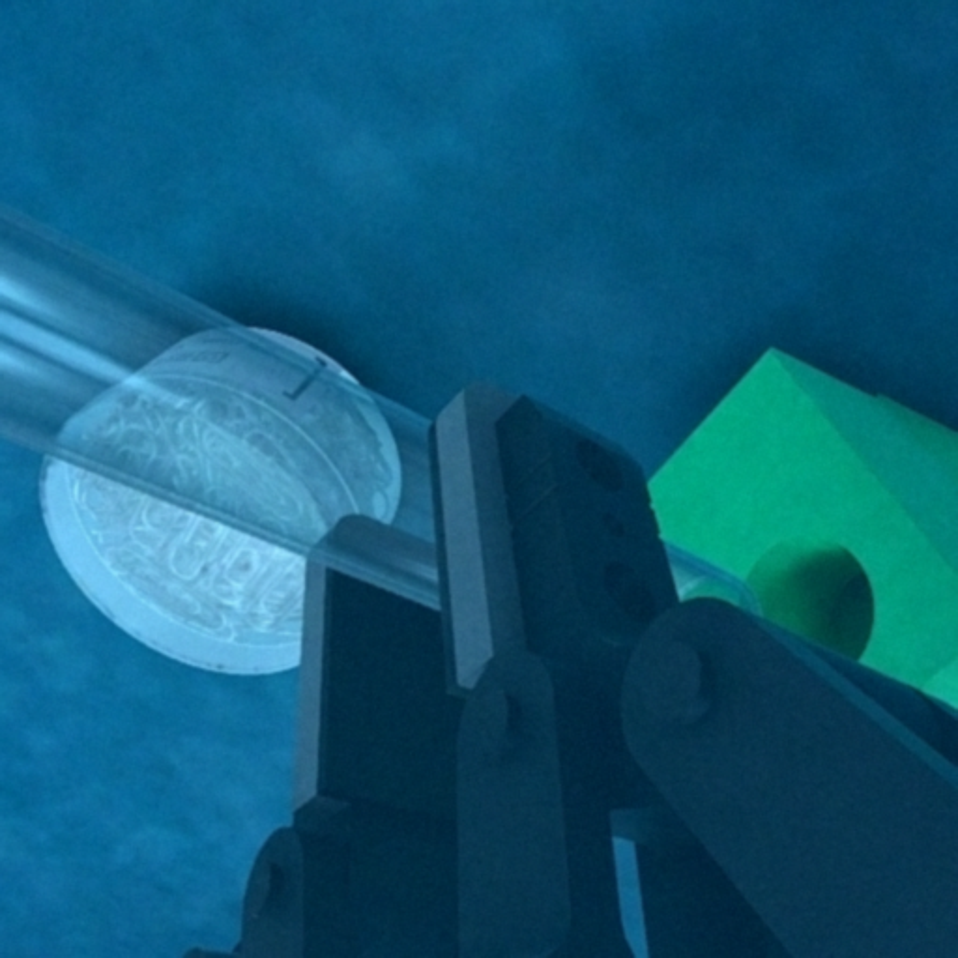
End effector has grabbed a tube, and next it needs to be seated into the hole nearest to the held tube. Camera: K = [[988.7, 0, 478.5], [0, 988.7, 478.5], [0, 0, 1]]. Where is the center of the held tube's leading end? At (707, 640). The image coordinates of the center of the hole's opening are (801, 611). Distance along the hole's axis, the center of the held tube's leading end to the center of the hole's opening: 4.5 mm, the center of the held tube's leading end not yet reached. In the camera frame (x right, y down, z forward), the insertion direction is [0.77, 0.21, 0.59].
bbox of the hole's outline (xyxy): [738, 535, 874, 690]
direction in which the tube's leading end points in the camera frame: [0.79, 0.39, 0.48]
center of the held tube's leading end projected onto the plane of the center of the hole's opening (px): (727, 644)
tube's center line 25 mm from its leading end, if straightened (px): (581, 617)
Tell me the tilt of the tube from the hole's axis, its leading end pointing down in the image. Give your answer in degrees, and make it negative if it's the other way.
10
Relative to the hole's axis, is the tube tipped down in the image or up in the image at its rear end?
up
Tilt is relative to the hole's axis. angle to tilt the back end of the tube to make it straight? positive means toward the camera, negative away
+6°
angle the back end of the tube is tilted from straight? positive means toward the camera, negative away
-6°
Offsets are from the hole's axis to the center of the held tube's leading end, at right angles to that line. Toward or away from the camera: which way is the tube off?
Away from the camera
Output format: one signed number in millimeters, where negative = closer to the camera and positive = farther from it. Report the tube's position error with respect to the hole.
11.2
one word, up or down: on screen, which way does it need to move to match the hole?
up
